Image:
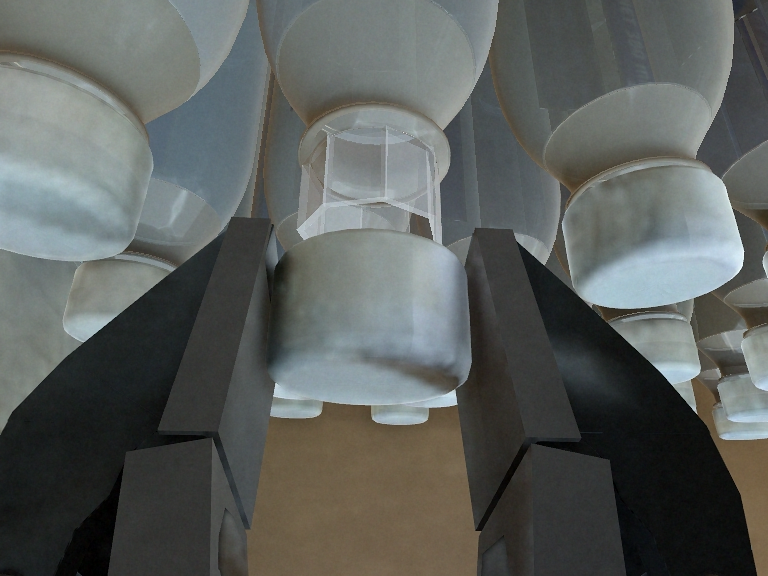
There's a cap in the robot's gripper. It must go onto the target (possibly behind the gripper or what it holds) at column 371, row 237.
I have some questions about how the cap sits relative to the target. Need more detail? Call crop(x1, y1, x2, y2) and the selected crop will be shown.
crop(190, 100, 500, 410)
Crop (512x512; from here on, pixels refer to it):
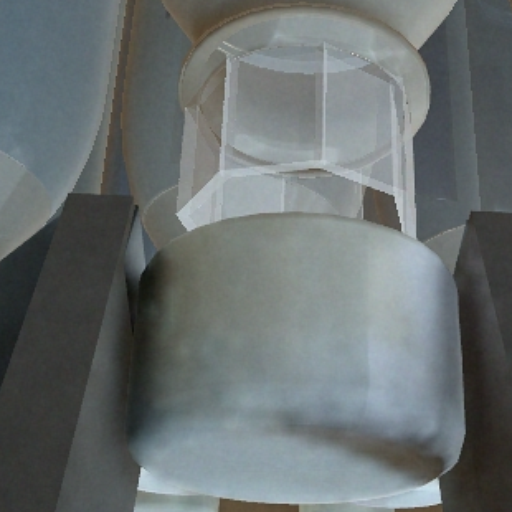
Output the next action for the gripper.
Swing the cap's back end 3° farther from the camera, pivoting on its leading end. Move the cap 3 mm farther from the camera. Then push it straight on.
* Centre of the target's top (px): (299, 227)
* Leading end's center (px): (298, 296)
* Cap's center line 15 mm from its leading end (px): (295, 436)
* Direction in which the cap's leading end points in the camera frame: [0.01, -0.90, 0.44]
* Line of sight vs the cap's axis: 63°
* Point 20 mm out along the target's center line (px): (295, 400)
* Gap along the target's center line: 10 mm
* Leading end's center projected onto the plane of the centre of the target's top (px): (300, 214)
